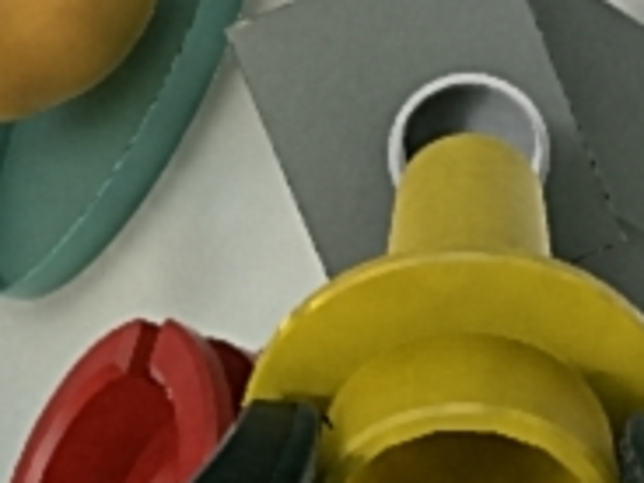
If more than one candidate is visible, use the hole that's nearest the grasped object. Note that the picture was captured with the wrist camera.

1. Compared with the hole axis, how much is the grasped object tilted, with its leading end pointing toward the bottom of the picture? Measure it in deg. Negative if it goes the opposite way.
-13

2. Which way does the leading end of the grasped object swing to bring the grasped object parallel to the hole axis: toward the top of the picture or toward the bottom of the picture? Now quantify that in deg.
Down, 13°

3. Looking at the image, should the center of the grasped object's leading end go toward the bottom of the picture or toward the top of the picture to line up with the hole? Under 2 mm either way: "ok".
Up

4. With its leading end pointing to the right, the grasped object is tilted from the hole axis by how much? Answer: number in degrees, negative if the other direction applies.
0

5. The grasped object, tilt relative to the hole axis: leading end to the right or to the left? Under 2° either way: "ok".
ok
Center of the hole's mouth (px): (469, 153)
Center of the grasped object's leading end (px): (469, 200)
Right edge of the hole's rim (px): (540, 153)
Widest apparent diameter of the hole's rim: 144 px
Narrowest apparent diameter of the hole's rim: 141 px
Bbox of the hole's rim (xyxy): [397, 82, 540, 224]
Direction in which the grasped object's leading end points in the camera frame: [0.00, -0.19, 0.98]

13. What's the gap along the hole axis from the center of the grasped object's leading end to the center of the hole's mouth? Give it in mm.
Can't tell exactly from nearly end-on: probably 14 to 35 mm. A side view would help.
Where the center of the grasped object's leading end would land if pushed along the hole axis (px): (469, 182)
